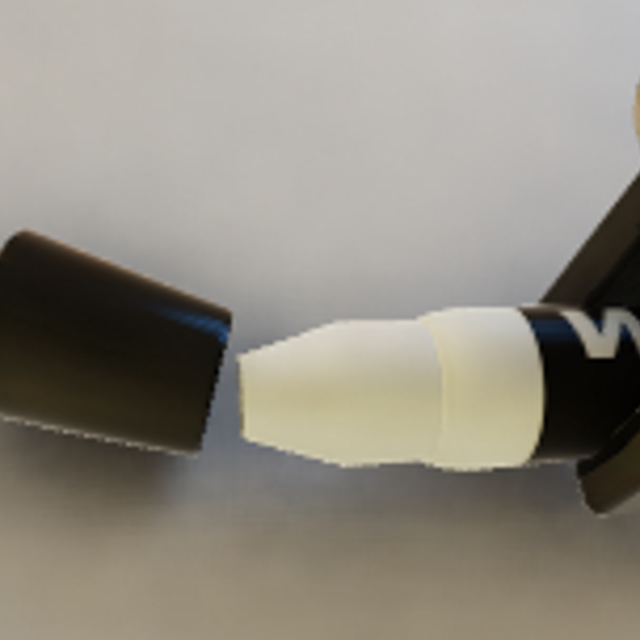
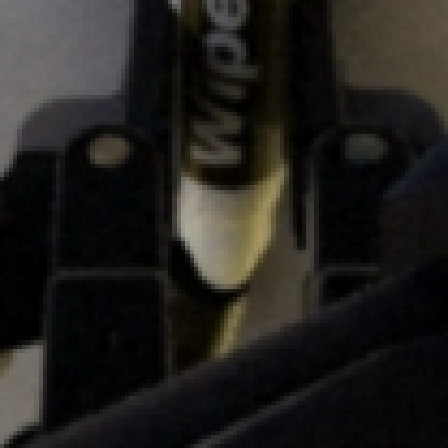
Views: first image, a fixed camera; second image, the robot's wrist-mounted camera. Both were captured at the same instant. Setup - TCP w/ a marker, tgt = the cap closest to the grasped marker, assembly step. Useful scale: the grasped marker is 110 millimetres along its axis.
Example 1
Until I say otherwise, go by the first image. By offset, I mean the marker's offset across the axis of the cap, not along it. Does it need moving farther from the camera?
Yes.
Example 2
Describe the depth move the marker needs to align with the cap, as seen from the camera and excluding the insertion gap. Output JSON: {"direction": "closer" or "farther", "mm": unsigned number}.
{"direction": "farther", "mm": 2.9}
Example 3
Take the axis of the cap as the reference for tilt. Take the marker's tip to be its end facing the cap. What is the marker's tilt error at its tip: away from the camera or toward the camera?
The tip is off by 3° toward the camera.
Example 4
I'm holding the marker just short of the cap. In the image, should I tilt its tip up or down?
Up
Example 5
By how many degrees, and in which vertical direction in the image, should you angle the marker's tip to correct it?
16° up
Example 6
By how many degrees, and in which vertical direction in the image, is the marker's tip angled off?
16° down
